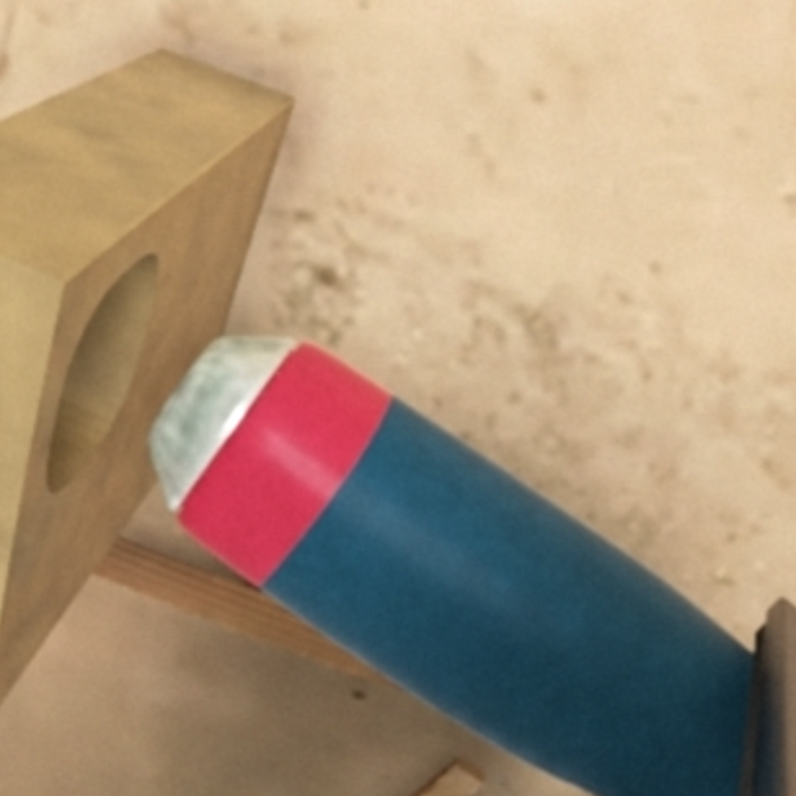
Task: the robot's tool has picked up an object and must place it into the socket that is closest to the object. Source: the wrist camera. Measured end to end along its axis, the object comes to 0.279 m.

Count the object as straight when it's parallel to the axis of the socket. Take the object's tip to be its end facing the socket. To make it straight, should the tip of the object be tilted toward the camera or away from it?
The tip should be tilted 6° away from the camera.
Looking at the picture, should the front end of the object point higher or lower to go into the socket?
lower
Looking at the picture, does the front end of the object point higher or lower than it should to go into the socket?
higher
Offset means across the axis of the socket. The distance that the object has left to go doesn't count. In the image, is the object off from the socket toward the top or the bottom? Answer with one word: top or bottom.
top
